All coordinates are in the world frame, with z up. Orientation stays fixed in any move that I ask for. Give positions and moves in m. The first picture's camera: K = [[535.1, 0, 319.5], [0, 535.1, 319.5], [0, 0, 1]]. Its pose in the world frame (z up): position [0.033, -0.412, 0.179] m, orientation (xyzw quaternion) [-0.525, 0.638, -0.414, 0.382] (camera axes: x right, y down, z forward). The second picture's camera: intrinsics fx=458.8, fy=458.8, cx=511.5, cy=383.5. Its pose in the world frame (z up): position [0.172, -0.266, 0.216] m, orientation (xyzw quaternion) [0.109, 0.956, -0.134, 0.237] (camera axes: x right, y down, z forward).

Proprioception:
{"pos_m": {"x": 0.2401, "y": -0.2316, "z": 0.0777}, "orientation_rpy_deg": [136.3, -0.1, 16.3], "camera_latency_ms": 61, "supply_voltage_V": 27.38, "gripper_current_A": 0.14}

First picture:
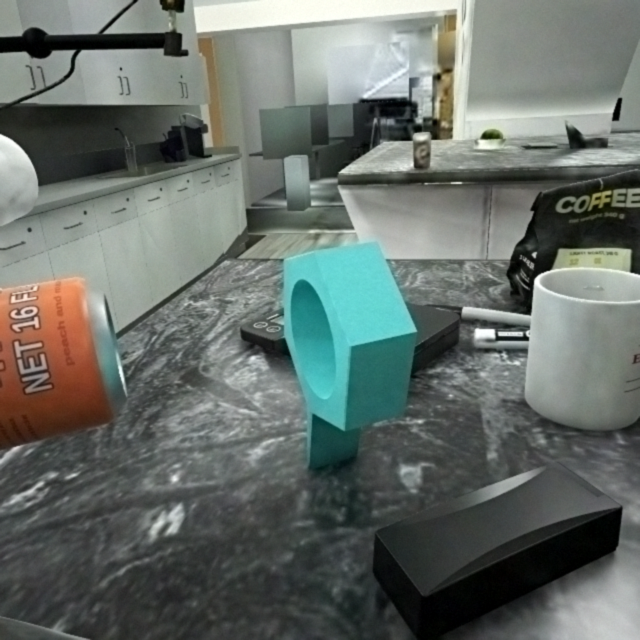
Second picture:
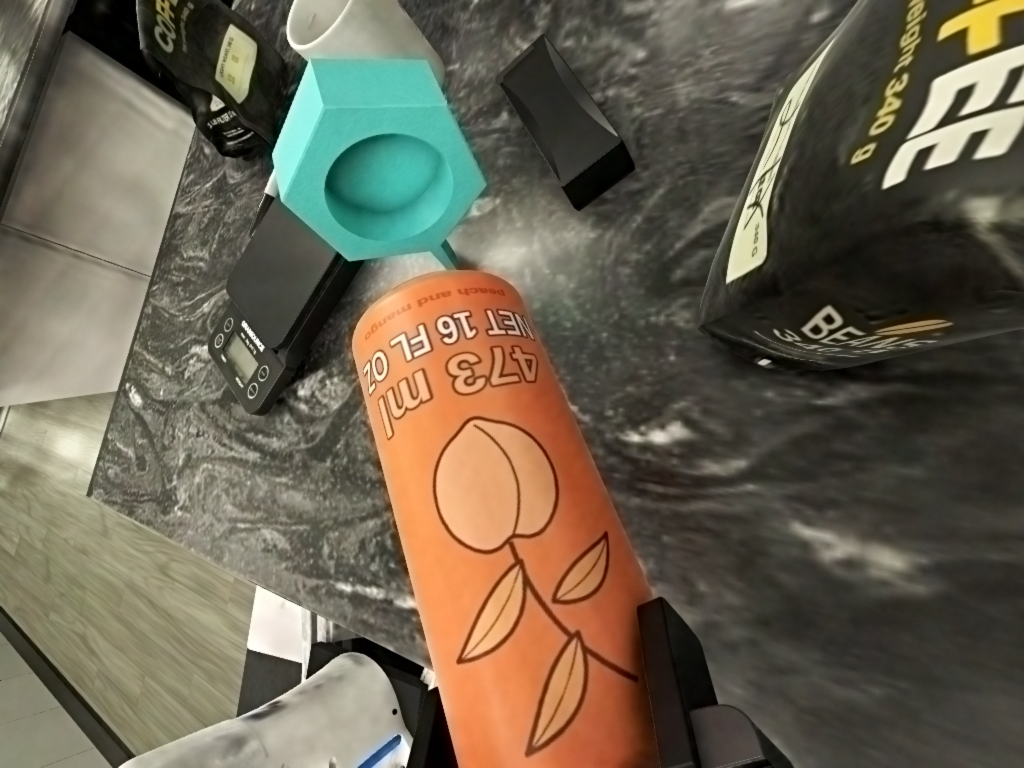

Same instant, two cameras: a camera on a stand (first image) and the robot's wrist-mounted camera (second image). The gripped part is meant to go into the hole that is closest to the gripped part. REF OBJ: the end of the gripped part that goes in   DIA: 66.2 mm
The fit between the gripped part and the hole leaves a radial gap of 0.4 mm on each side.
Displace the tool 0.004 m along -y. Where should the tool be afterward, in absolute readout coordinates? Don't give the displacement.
{"x": 0.2401, "y": -0.2356, "z": 0.0777}

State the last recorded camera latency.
61 ms
